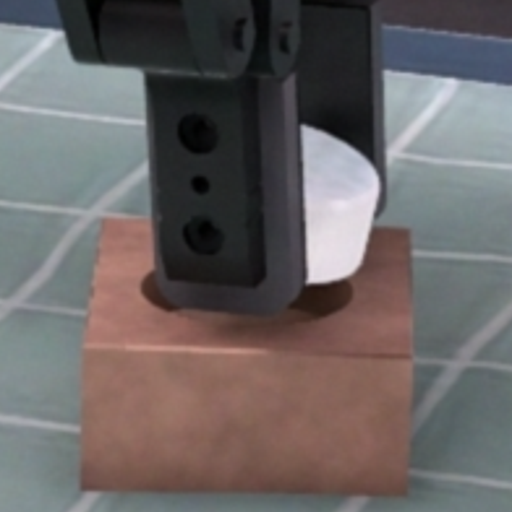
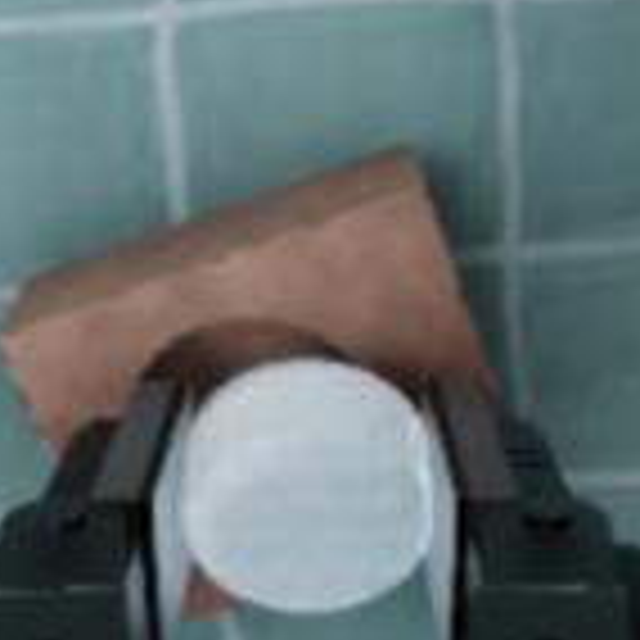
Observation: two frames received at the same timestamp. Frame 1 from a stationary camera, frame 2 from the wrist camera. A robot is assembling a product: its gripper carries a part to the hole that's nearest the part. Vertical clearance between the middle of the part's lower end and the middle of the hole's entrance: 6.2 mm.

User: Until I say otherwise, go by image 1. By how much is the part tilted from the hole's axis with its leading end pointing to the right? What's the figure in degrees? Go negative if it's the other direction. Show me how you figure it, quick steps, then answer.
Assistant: Leading end at (265, 237)
10 mm back along its center line: (280, 179)
If it were straight, that would be at (267, 175)
The difference has a component of 13.4 px to the right
At about 6.56 px/mm, that's 13.4 / 6.56 = 2.0 mm
Its back end leans asin(2.0 / 10) = 12° that way, so its leading end points to the left
Final answer: -12
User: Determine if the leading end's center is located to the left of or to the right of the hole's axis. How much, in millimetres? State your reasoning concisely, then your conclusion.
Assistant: Leading end at (265, 237), hole at (247, 289)
Gap along the axis ≈ 6.2 mm
Pushed straight in, it lands at (264, 275)
Its miss has a component of 16.6 px to the right
Scale that way ≈ 6.53 px/mm
Offset = 16.6 / 6.53 = 2.5 mm
Final answer: right, 2.5 mm
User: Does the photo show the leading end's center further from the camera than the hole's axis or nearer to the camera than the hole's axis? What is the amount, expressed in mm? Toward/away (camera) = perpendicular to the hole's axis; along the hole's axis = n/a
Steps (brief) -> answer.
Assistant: Image 1: leading end at (265, 237), hole at (247, 289)
Image 2: leading end at (306, 455), hole at (251, 433)
Let g be the gap along the axis, d the offset away from image 1's camera, and s the offset to the right in image 1
s ≈ 2.5 mm
In image 1 it looks 8.1 mm out along the axis: 0.94 g + 0.34 d = 8.1
In image 2 it looks 7.1 mm across the axis (right is positive): 0.92 d + 0.4 s = 7.1
Solving: g = 6.2 mm, d = 6.6 mm
Final answer: further, 6.6 mm
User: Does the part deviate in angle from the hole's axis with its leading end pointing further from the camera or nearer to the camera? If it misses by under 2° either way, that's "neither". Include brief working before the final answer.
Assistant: If it were straight, the part would be seen about 71° from end-on
It's seen about 65° from end-on
Its back end leans 71 - 65 = 6° nearer to the camera, so its leading end points further from the camera
Final answer: further
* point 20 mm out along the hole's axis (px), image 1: (250, 165)
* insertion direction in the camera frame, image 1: [-0.04, 0.93, 0.36]
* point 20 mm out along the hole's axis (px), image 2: (248, 510)
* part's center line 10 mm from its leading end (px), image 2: (307, 509)
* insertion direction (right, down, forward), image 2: [-0.04, -0.27, 0.96]
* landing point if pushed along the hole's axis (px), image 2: (305, 433)
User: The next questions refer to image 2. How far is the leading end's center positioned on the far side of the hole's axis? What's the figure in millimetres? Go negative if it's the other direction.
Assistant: 0.0
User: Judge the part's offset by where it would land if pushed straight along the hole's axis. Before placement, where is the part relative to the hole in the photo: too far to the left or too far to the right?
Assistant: It's too far to the right.
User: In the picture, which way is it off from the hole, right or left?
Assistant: right
